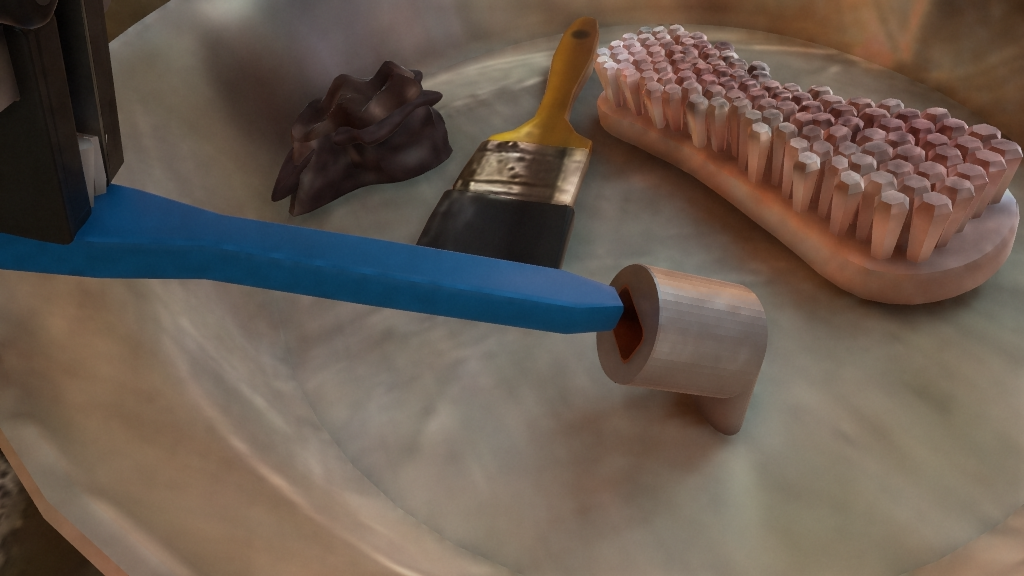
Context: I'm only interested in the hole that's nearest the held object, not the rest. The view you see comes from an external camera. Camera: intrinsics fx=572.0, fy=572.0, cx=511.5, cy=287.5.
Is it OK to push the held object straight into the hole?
No. Turn the held object 9 deg clockwise, as seen from its back end. Shift the held object 3 mm down in the image and 2 mm away from the camera. Then slide it straight in.
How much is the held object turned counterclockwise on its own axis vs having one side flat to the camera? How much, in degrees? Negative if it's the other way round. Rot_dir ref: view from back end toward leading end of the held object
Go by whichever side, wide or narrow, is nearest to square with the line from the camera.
-34
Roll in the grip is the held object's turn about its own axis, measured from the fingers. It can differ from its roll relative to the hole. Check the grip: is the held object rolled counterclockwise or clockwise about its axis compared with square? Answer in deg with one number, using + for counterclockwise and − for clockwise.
+10
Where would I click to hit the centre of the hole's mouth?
(624, 323)
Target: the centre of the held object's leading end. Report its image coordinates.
(614, 309)
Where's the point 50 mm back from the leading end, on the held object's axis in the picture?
(407, 276)
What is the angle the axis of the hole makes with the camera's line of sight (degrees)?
60 deg
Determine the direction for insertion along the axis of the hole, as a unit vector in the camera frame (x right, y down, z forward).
[0.94, 0.17, 0.31]
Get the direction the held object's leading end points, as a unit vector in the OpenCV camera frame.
[0.94, 0.15, 0.30]
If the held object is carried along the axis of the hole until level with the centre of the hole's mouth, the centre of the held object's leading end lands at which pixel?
(630, 312)
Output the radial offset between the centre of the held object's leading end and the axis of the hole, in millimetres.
3 mm
